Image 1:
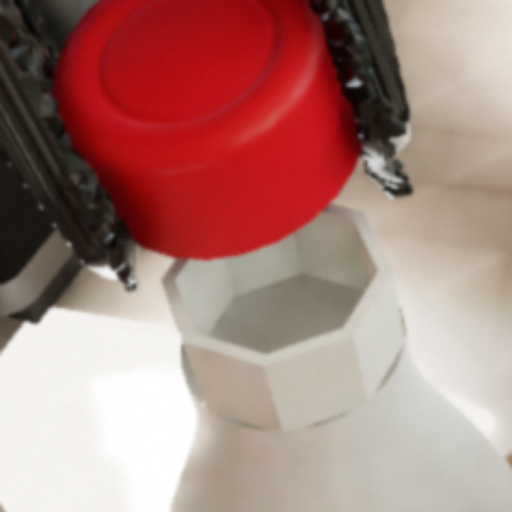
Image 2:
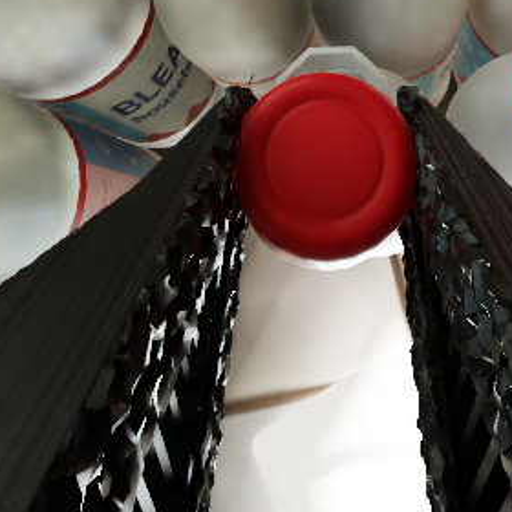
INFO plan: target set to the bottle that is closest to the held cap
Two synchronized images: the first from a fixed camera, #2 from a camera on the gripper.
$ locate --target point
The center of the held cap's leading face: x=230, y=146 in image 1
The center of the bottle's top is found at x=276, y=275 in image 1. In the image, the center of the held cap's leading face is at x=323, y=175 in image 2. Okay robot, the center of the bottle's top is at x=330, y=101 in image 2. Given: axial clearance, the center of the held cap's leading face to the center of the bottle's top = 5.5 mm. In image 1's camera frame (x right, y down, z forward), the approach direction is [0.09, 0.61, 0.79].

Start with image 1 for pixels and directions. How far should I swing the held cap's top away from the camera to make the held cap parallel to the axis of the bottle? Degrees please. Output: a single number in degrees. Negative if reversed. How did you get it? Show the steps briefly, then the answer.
Bottom at x=230, y=146
10 mm back along its center line: x=198, y=81
If it were straight, that would be at x=210, y=71
The difference has a component of 5.6 px nearer to the camera
At about 6.36 px/mm, that's 5.6 / 6.36 = 0.9 mm
Its top leans asin(0.9 / 10) = 5° that way, so its bottom points further from the camera
Answer: 5
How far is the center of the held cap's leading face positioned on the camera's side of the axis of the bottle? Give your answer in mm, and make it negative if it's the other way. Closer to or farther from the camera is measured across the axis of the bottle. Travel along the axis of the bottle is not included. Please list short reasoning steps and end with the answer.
Image 1: bottom at x=230, y=146, bottle at x=276, y=275
Image 2: bottom at x=323, y=175, bottle at x=330, y=101
Let g be the gap along the axis, d the offset away from image 1's camera, and s the offset to the right in image 1
s ≈ -1.3 mm
In image 1 it looks 14.2 mm out along the axis: 0.7 g + 0.71 d = 14.2
In image 2 it looks -10.8 mm out along the axis: 0.28 g - 0.81 d + 0.52 s = -10.8
Solving: g = 5.6 mm, d = 14.4 mm
Answer: -14.4
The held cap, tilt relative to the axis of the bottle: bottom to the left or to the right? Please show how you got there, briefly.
Bottom at x=230, y=146
10 mm back along its center line: x=198, y=81
If it were straight, that would be at x=210, y=71
The difference has a component of 13.4 px to the left
At about 10.02 px/mm, that's 13.4 / 10.02 = 1.3 mm
Its top leans asin(1.3 / 10) = 7° that way, so its bottom points to the right
Answer: Right
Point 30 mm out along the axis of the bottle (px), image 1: x=215, y=39
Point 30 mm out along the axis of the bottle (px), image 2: x=304, y=49
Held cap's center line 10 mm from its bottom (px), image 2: x=324, y=162
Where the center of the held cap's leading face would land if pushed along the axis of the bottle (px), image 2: x=328, y=179
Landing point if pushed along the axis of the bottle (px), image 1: x=240, y=185
